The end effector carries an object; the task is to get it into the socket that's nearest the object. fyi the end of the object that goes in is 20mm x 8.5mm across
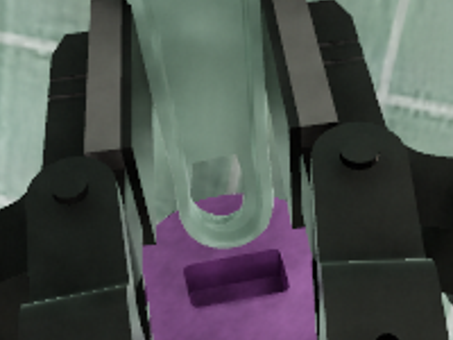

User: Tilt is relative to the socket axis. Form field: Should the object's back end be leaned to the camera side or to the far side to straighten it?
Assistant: The back end should be leaned 3° to the far side.
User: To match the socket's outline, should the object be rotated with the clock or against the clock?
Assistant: against
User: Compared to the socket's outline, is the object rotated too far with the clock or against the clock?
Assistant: with
